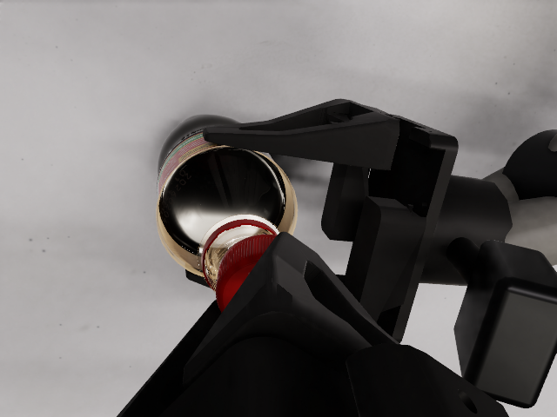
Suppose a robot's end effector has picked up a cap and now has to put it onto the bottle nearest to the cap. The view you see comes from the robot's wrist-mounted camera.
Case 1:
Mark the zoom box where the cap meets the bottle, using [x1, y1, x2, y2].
[190, 190, 360, 360]
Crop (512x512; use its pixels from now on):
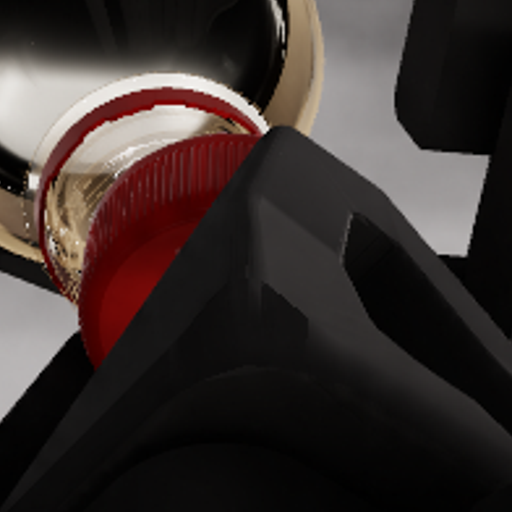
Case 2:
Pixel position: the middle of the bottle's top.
(180, 265)
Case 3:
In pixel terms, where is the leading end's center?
(229, 255)
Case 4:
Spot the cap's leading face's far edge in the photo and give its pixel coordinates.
(269, 365)
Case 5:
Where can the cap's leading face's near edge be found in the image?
(185, 135)
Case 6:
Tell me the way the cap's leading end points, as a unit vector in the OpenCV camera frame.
[-0.02, -0.44, 0.90]
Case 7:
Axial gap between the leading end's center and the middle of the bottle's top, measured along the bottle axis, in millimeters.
9.7 mm
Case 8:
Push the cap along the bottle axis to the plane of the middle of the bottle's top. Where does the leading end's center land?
(213, 214)
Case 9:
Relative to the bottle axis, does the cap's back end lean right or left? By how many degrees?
12° left
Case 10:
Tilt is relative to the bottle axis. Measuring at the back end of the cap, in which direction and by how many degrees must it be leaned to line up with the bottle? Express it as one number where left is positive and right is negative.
-12°
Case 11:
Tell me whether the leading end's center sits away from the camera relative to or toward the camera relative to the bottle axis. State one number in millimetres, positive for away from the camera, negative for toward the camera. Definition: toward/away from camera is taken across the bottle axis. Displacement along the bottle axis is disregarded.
-4.5
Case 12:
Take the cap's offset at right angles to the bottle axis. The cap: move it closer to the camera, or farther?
Farther
